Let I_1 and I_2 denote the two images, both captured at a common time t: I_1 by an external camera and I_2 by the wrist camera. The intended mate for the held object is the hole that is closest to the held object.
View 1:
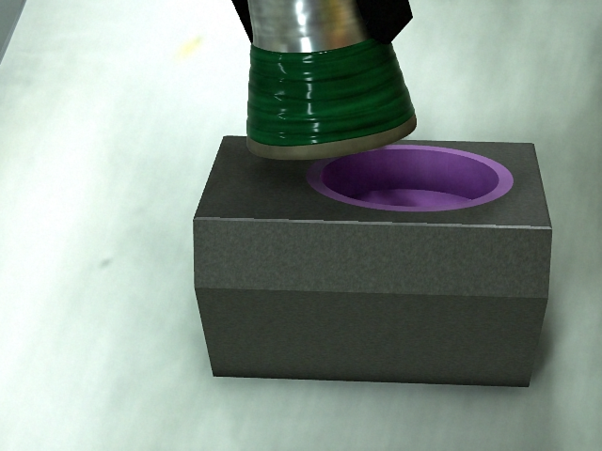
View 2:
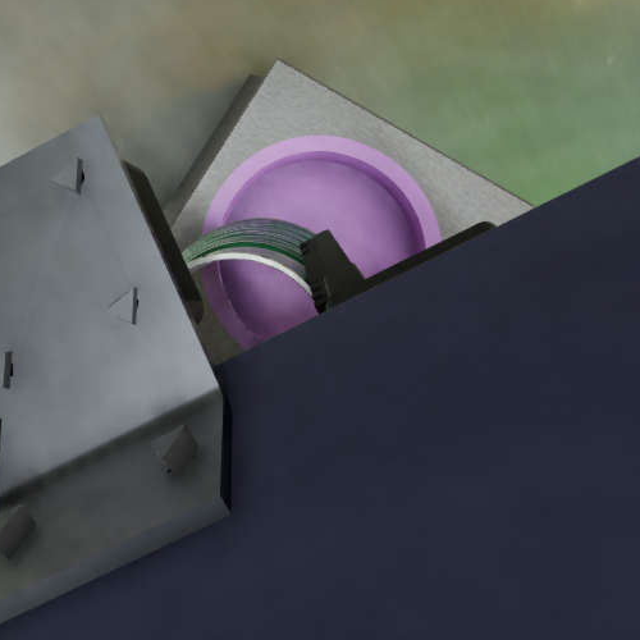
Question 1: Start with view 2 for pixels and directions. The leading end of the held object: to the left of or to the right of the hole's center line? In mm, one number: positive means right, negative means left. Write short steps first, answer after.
Leading end at (262, 326), hole at (321, 253)
Gap along the axis ≈ 12.5 mm
Pushed straight in, it lands at (262, 325)
Its miss has a component of 60.2 px left
Scale that way ≈ 3.52 px/mm
Offset = 60.2 / 3.52 = 17.1 mm
Final answer: -17.1
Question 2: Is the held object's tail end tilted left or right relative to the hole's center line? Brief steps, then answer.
Leading end at (262, 326)
30 mm back along its center line: (249, 342)
If it were straight, that would be at (263, 328)
The difference has a component of 13.9 px left
At about 4.36 px/mm, that's 13.9 / 4.36 = 3.2 mm
Its tail end leans asin(3.2 / 30) = 6° that way, so its leading end points right
Final answer: Left
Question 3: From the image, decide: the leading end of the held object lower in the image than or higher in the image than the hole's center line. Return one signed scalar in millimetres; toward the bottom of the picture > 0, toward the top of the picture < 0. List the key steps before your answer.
Leading end at (262, 326), hole at (321, 253)
Gap along the axis ≈ 12.5 mm
Pushed straight in, it lands at (262, 325)
Its miss has a component of 72.5 px toward the bottom of the picture
Scale that way ≈ 3.57 px/mm
Offset = 72.5 / 3.57 = 20.3 mm
Final answer: 20.3
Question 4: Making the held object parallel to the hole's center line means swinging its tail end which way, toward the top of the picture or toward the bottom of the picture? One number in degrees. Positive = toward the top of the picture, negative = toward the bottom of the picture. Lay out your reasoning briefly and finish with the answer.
Leading end at (262, 326)
30 mm back along its center line: (249, 342)
If it were straight, that would be at (263, 328)
The difference has a component of 13.9 px toward the bottom of the picture
At about 4.48 px/mm, that's 13.9 / 4.48 = 3.1 mm
Its tail end leans asin(3.1 / 30) = 6° that way, so its leading end points toward the top of the picture
Final answer: 6
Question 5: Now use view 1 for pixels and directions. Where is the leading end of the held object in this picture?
(332, 135)
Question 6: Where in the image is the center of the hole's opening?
(409, 176)
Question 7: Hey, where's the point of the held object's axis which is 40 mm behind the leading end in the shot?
(316, 19)
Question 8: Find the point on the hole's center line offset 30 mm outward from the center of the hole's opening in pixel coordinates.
(412, 90)
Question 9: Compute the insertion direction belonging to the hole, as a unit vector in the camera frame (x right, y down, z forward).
[0.00, 0.94, 0.35]
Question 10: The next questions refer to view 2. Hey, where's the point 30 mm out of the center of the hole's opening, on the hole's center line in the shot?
(330, 244)
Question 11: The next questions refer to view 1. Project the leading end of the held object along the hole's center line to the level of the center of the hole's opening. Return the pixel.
(331, 170)
